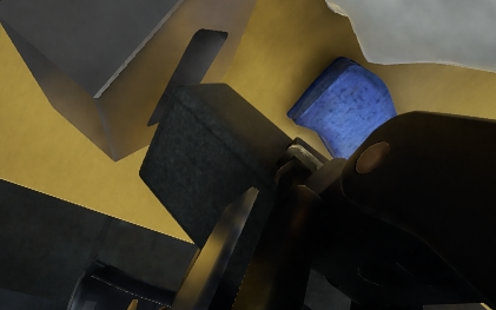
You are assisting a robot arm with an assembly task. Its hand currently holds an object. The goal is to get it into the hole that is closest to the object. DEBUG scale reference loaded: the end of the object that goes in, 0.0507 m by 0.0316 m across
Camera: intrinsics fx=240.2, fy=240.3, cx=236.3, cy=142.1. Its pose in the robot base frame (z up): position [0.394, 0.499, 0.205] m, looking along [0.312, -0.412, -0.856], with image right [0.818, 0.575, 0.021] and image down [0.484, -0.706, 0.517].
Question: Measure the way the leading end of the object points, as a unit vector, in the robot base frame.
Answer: [-0.80, -0.05, -0.60]

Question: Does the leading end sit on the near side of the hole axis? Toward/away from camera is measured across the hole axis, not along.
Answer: yes

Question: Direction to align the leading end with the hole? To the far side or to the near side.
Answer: far side

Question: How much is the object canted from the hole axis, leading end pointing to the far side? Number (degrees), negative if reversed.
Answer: 14

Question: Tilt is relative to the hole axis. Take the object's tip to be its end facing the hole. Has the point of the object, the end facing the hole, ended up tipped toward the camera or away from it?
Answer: Away from it

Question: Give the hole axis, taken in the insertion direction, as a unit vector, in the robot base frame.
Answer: [-0.92, 0.00, -0.39]

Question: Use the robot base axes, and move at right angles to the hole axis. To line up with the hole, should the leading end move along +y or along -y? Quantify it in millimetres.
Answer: 14.9 mm +y
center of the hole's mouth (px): x=188, y=79
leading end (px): x=179, y=126
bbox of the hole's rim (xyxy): [144, 26, 230, 128]
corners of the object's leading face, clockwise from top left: x=173, y=80, x=222, y=80, x=182, y=155, x=135, y=172
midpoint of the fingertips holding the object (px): x=268, y=198
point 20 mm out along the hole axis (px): x=220, y=107
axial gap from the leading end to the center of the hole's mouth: 12.7 mm
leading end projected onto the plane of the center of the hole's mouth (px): x=157, y=108
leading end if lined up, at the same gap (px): x=208, y=97
